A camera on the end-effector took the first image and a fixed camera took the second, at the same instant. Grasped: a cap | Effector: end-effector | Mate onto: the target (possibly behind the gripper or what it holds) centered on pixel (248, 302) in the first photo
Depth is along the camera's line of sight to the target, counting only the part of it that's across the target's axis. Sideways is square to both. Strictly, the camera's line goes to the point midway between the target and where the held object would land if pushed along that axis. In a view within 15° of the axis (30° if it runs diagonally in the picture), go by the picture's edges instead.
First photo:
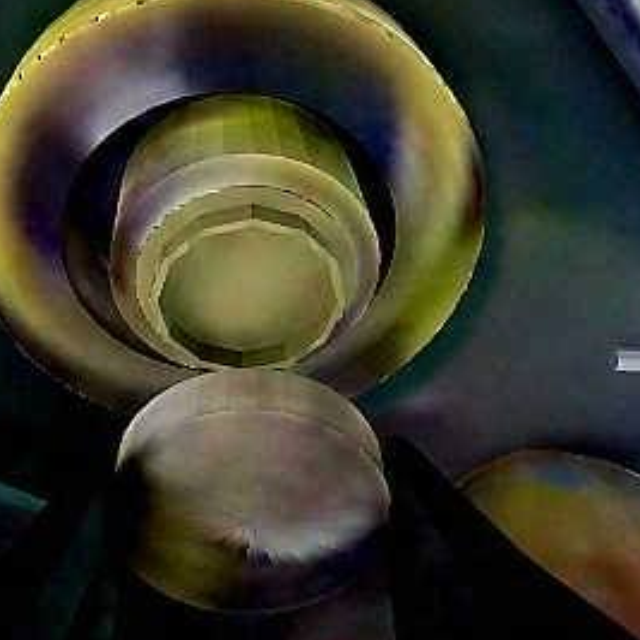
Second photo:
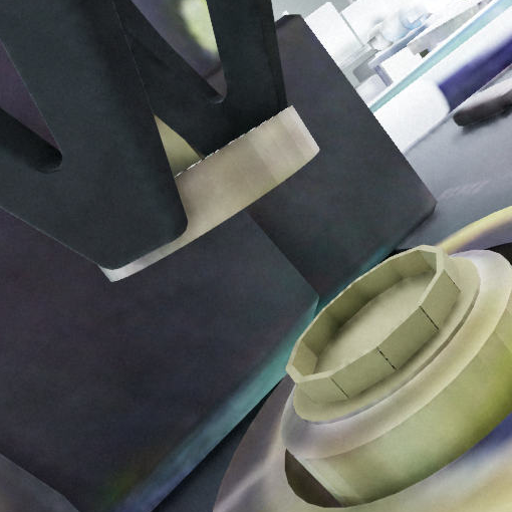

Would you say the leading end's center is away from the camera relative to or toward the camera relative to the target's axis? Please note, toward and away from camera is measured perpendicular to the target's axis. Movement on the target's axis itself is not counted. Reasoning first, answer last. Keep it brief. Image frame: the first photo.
The first photo: leading end at (249, 474), target at (248, 302)
The second photo: leading end at (218, 210), target at (363, 308)
Let g be the gap along the axis, d the offset away from the first photo's camera, and s the offset to the right in the first photo
s ≈ -2.2 mm
In the first photo it looks 25.6 mm out along the axis: 0.63 g + 0.78 d + 0.01 s = 25.6
In the second photo it looks 28.5 mm out along the axis: 0.95 g + 0.17 d - 0.28 s = 28.5
Solving: g = 27.4 mm, d = 10.7 mm
Final answer: away

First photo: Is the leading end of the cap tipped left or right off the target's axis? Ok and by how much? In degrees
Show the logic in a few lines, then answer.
Leading end at (249, 474)
10 mm back along its center line: (249, 530)
If it were straight, that would be at (253, 534)
The difference has a component of 3.6 px left
At about 7.19 px/mm, that's 3.6 / 7.19 = 0.5 mm
Its back end leans asin(0.5 / 10) = 3° that way, so its leading end points right
Final answer: right, 3°

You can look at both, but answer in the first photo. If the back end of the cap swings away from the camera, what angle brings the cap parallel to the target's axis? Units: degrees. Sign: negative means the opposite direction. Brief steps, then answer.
Leading end at (249, 474)
10 mm back along its center line: (249, 530)
If it were straight, that would be at (253, 534)
The difference has a component of 4.2 px toward the camera
At about 4.53 px/mm, that's 4.2 / 4.53 = 0.9 mm
Its back end leans asin(0.9 / 10) = 5° that way, so its leading end points away from the camera
Final answer: +5
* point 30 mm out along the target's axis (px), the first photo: (261, 436)
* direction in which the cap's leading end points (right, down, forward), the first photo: [0.00, -0.44, 0.90]
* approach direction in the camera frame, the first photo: [-0.05, -0.51, 0.86]
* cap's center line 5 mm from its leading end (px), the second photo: (200, 185)
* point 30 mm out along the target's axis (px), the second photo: (248, 171)
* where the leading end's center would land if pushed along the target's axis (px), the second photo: (321, 327)
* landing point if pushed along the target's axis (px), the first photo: (240, 349)

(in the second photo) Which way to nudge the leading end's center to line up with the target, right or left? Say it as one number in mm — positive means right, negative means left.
+7.8

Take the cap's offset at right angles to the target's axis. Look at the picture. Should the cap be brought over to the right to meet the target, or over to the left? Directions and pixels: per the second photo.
right
